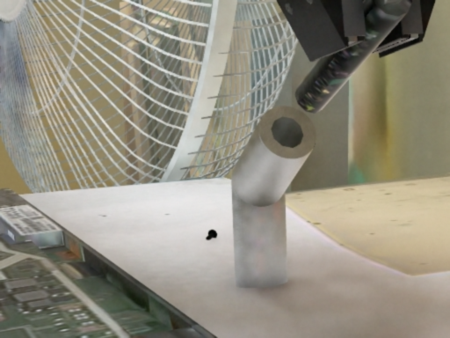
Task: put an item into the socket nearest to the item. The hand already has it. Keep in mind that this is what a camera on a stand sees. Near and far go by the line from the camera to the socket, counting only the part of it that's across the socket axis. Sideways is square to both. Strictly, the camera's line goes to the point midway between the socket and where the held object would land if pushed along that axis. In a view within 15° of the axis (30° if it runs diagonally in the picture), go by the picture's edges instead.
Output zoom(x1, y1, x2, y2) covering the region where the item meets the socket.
zoom(220, 0, 390, 170)
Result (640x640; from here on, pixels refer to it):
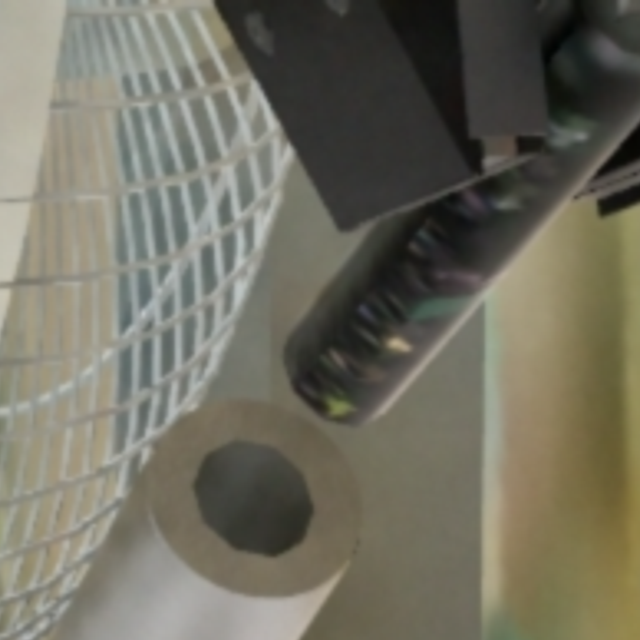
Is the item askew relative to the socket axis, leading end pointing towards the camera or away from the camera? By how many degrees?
Away, 5°
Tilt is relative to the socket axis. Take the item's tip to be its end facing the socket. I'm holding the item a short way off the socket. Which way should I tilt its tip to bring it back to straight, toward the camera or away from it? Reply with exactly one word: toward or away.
toward
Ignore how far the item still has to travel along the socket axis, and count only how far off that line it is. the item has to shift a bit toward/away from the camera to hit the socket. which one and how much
toward, 1 mm
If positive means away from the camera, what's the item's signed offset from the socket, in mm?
+1 mm
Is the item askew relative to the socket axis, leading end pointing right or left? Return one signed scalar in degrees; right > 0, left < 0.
-4
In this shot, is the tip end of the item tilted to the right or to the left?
It's tilted to the left.
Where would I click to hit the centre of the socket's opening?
[255, 497]
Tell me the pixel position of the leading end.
[337, 370]
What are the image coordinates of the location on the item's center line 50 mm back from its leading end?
[550, 113]
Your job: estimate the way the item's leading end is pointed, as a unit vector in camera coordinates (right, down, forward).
[-0.24, 0.32, 0.92]
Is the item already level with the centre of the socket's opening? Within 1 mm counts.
No
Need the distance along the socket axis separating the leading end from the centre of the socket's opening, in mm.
23 mm
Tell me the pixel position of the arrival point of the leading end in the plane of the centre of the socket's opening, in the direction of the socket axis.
[262, 494]
